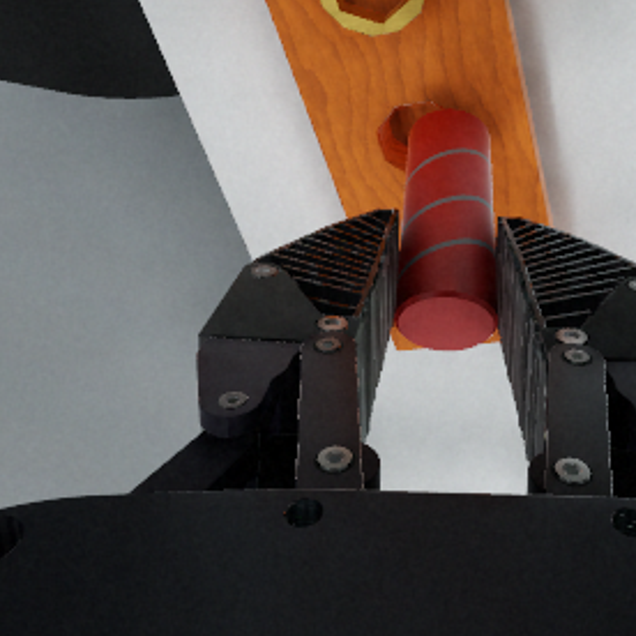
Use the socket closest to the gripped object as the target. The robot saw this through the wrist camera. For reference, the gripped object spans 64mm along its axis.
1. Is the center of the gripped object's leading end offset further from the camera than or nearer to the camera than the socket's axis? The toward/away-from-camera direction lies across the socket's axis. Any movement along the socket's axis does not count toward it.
nearer
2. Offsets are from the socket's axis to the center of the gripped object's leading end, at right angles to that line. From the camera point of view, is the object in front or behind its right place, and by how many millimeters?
In front, 6.0 mm
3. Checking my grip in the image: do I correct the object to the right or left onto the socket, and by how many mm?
Left, 7.9 mm
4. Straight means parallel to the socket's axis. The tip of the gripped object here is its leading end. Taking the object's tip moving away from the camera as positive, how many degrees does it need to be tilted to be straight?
10°
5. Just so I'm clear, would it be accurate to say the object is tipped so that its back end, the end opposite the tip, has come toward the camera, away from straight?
No
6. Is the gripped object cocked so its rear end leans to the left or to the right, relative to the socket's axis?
right
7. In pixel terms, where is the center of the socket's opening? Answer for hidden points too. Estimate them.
x=422, y=141
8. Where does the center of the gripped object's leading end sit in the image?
x=449, y=137
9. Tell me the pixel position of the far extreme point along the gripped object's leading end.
x=443, y=166
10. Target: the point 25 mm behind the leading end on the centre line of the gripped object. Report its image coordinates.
x=448, y=199
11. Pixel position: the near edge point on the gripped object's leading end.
x=456, y=107
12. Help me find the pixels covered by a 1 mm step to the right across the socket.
3.3
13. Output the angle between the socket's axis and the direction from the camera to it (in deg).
33
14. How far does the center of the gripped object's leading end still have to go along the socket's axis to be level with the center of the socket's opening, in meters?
0.0046 m
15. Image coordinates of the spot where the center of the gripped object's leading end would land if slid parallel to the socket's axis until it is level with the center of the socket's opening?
x=450, y=129
